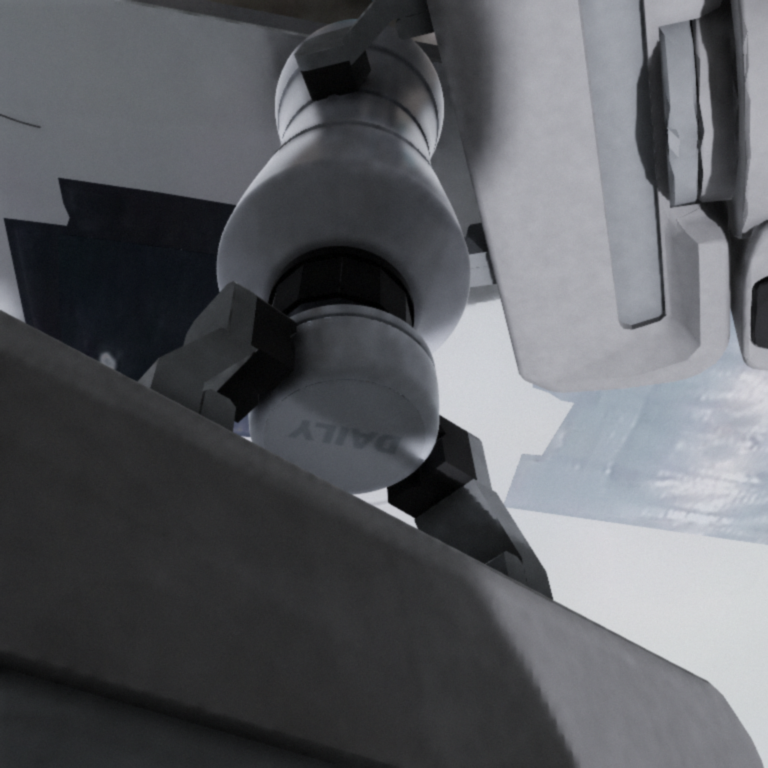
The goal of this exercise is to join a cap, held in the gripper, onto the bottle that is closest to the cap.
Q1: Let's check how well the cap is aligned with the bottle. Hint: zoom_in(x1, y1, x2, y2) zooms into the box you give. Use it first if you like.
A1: zoom_in(230, 190, 510, 470)
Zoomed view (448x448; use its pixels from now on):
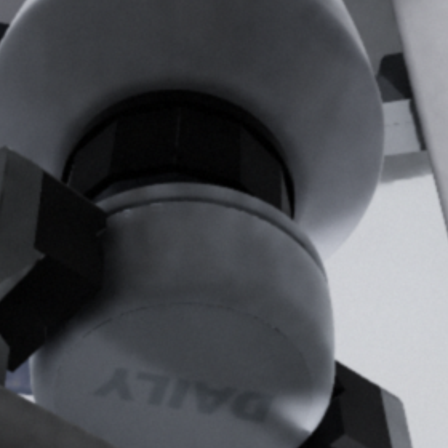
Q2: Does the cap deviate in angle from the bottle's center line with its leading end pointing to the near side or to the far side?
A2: near side
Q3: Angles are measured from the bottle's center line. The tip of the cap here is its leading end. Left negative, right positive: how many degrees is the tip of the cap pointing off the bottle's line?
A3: -4°
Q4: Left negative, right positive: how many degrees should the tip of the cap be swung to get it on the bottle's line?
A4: 4°
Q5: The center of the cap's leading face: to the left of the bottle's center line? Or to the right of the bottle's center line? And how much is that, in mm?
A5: 1.8 mm right
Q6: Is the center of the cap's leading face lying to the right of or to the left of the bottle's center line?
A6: right
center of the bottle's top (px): (172,266)
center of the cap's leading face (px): (182,300)
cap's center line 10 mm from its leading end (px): (183,350)
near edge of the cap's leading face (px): (194,180)
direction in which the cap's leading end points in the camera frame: [-0.05, -0.67, 0.74]
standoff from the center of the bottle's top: 7.1 mm
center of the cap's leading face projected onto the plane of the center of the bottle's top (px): (184,268)
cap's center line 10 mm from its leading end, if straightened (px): (178,348)
